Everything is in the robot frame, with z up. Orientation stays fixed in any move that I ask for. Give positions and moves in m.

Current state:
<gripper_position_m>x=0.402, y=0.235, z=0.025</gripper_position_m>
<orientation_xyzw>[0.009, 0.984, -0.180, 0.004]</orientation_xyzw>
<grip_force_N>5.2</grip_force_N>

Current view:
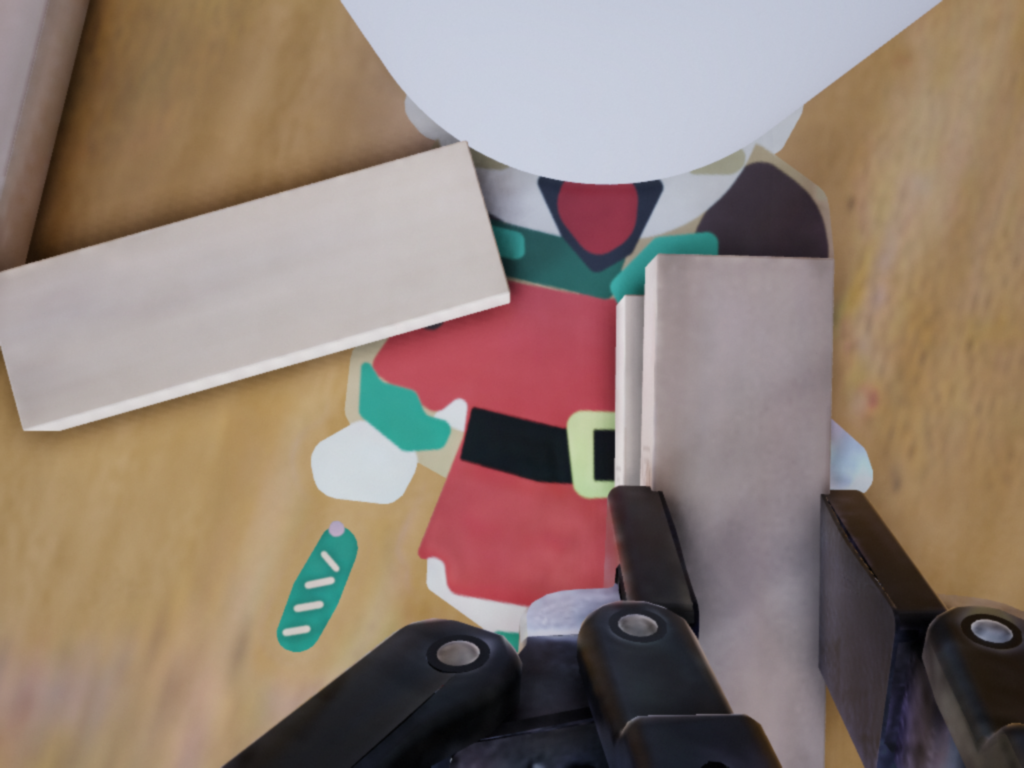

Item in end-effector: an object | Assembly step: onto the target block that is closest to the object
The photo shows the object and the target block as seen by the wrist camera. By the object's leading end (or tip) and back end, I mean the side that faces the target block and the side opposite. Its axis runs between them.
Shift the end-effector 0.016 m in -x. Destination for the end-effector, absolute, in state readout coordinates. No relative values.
x=0.386, y=0.235, z=0.025
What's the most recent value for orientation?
[0.009, 0.984, -0.180, 0.004]
